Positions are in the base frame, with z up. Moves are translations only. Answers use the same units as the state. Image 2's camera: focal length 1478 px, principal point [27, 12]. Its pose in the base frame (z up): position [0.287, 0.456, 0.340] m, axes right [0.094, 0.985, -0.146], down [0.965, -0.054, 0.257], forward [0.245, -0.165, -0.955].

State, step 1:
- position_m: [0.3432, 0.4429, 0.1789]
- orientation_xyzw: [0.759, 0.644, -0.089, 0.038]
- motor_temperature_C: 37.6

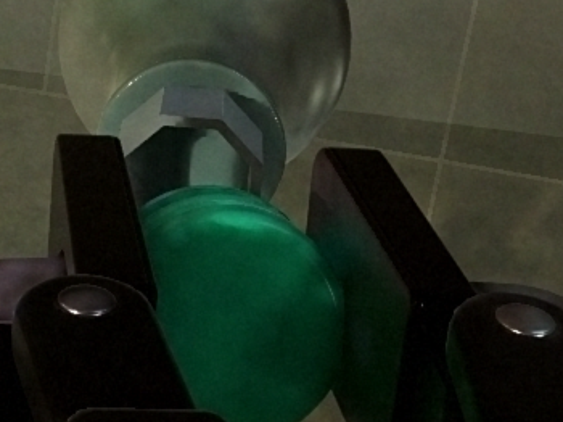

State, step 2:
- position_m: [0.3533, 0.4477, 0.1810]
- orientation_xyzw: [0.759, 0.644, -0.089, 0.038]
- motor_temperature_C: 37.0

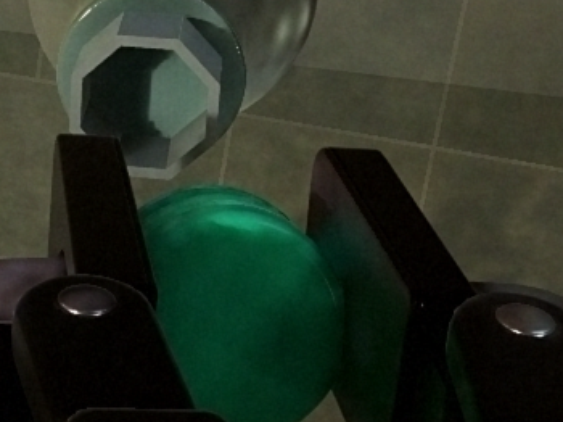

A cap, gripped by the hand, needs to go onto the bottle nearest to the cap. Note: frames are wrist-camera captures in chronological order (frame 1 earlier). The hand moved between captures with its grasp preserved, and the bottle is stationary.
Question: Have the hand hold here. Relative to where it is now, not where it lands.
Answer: [0.0000, 0.0000, 0.0000]
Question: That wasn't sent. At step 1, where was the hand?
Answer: [0.3432, 0.4429, 0.1789]
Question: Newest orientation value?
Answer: [0.759, 0.644, -0.089, 0.038]
